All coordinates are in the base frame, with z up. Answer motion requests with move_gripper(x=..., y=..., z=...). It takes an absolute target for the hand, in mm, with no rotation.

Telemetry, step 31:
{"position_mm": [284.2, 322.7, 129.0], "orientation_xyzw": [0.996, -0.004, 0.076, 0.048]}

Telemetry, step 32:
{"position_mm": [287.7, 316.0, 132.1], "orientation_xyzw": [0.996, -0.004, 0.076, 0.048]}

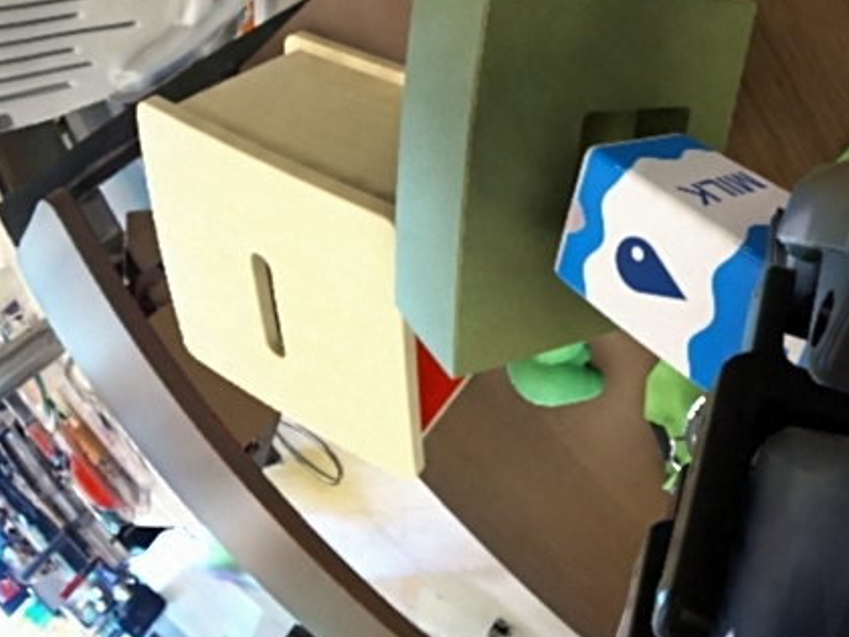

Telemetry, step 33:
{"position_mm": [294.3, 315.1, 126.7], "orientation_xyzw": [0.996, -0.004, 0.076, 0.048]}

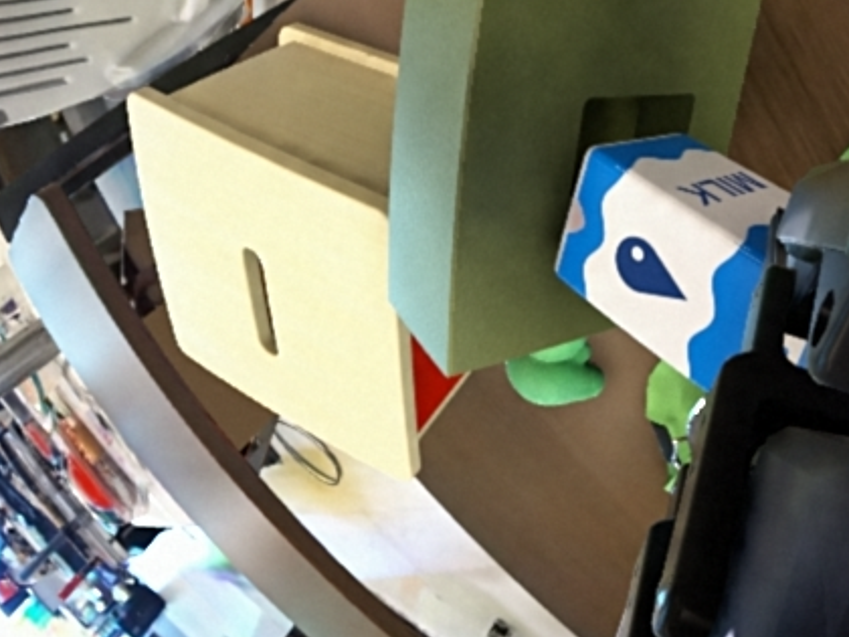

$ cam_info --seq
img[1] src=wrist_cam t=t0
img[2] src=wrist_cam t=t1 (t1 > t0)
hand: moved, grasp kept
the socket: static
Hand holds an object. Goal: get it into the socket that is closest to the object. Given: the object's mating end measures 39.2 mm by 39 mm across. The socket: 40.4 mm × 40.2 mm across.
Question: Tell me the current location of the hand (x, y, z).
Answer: [294.3, 315.1, 126.7]

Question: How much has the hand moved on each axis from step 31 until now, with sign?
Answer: [10.1, -7.6, -2.3]

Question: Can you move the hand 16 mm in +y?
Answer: move_gripper(x=294.3, y=331.1, z=126.7)
